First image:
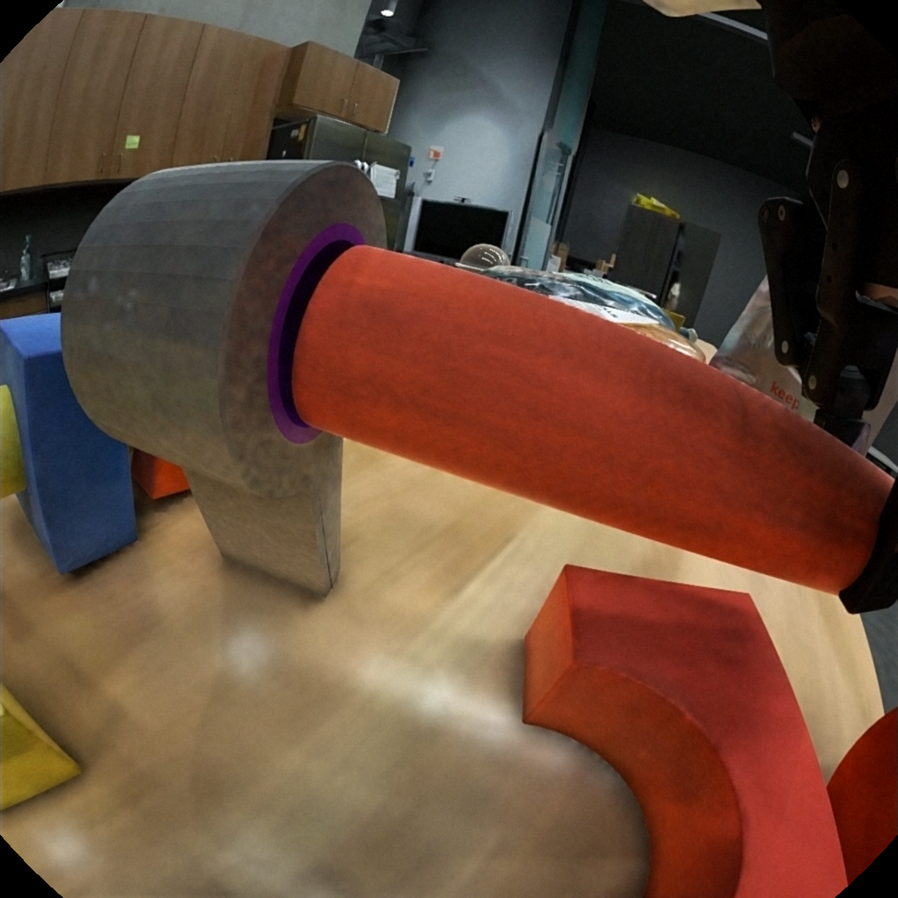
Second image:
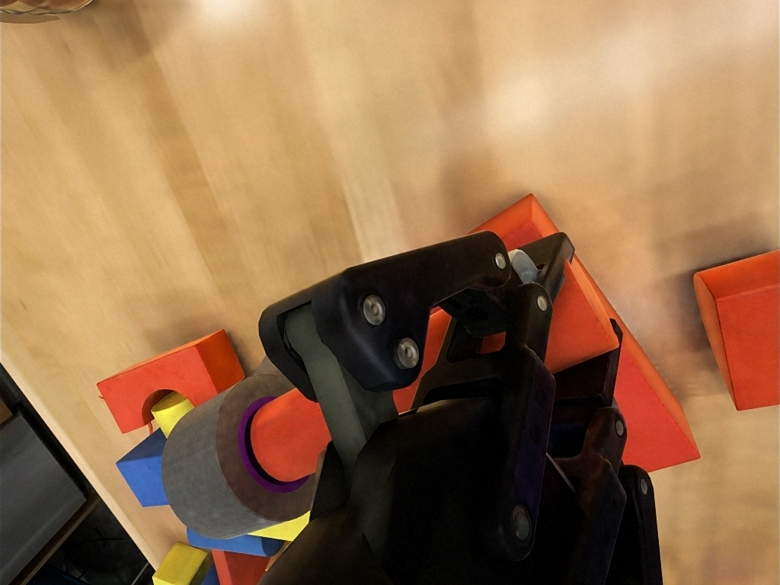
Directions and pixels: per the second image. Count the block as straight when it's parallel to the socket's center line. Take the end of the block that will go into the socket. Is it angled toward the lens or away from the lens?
Toward the lens
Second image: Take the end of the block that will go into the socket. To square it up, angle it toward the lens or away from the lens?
Away from the lens
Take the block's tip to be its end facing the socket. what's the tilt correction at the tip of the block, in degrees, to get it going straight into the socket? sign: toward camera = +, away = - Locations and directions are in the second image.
-4°
